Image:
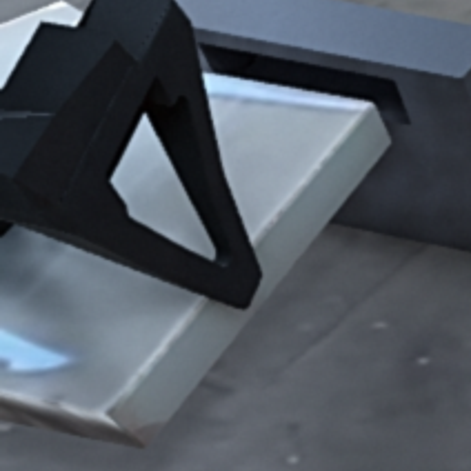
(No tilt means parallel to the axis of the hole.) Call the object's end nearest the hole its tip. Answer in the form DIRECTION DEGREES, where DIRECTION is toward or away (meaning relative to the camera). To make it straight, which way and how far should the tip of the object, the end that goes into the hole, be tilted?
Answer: away 2
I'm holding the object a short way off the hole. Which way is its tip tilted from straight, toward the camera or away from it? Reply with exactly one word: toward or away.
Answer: toward
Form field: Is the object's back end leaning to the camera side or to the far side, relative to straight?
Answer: The back end leans 2° to the far side.
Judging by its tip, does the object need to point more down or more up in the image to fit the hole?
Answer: down
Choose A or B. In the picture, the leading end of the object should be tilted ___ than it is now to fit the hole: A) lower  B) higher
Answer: A
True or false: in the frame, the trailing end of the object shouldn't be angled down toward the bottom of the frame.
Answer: True
